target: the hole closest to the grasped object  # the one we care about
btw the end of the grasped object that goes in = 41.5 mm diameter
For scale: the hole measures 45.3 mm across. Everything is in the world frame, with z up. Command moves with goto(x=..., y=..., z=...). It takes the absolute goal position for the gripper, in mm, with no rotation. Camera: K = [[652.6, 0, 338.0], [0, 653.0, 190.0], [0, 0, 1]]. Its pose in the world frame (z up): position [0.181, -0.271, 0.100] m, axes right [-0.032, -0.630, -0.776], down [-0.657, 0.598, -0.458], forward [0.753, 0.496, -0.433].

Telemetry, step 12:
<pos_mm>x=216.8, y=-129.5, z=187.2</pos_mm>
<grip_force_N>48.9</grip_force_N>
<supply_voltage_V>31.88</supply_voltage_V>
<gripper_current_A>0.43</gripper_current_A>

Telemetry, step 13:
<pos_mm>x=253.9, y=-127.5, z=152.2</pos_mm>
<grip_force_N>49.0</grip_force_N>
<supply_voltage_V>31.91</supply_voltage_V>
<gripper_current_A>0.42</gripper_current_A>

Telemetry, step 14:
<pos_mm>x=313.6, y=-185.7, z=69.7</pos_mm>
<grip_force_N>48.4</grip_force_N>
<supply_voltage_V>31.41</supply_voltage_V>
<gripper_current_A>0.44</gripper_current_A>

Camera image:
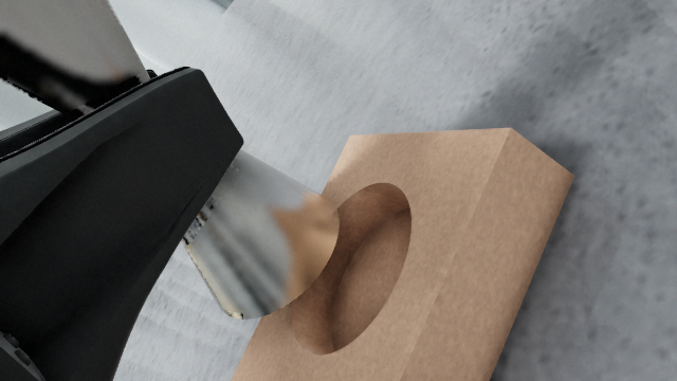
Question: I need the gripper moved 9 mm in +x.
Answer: goto(x=322.6, y=-185.7, z=69.7)

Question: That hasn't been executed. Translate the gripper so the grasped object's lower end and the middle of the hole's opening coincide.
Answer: goto(x=298.2, y=-206.4, z=62.2)
